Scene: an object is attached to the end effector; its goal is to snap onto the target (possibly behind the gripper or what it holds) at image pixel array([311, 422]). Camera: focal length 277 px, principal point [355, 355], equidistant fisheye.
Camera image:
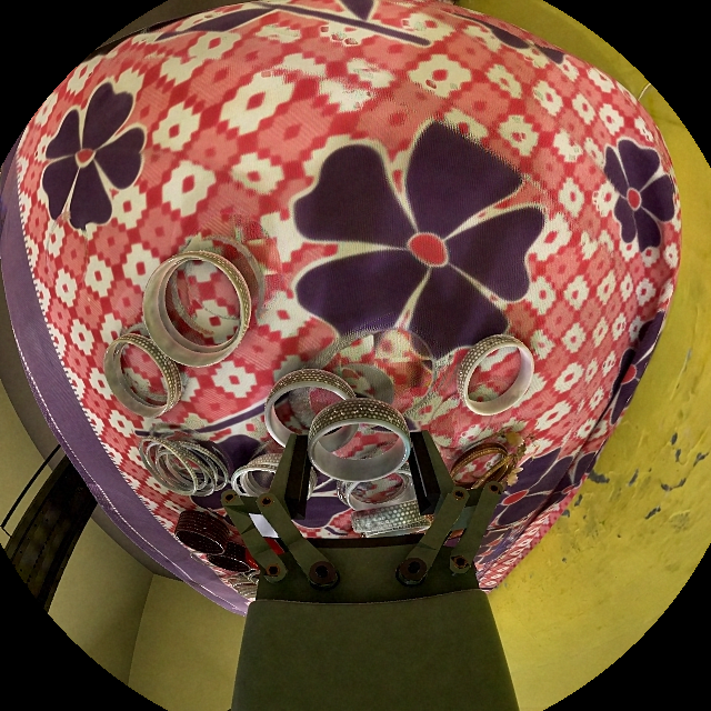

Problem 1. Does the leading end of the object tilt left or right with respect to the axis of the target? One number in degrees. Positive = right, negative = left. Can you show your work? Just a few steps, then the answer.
Leading end at [358, 433]
10 mm back along its center line: [359, 444]
If it were straight, that would be at [360, 443]
The difference has a component of 0.9 px left
At about 1.56 px/mm, that's 0.9 / 1.56 = 0.6 mm
Its tail end leans asin(0.6 / 10) = 3° that way, so its leading end points right
Answer: 3
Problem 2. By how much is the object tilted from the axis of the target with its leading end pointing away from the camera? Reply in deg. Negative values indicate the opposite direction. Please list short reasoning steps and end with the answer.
If it were straight, the object would be seen about 42° from end-on
It's seen about 48° from end-on
Its tail end leans 48 - 42 = 6° farther from the camera, so its leading end points closer to the camera
Answer: -6
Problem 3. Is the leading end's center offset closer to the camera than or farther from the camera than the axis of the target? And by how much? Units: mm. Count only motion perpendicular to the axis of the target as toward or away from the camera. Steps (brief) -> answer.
Leading end at [358, 433], target at [311, 422]
Gap along the axis ≈ 5.6 mm
Pushed straight on, it lands at [357, 428]
Its miss has a component of 6.6 px farther from the camera
Scale that way ≈ 1.13 px/mm
Offset = 6.6 / 1.13 = 5.8 mm
Answer: 5.8 mm farther
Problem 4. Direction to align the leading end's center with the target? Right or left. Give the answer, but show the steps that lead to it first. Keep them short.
Leading end at [358, 433], target at [311, 422]
Gap along the axis ≈ 5.6 mm
Pushed straight on, it lands at [357, 428]
Its miss has a component of 46.3 px right
Scale that way ≈ 1.48 px/mm
Offset = 46.3 / 1.48 = 31.3 mm
Answer: left
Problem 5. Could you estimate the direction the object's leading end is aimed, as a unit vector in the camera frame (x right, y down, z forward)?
[-0.02, -0.52, 0.85]
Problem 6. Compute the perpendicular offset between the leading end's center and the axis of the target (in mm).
31.8
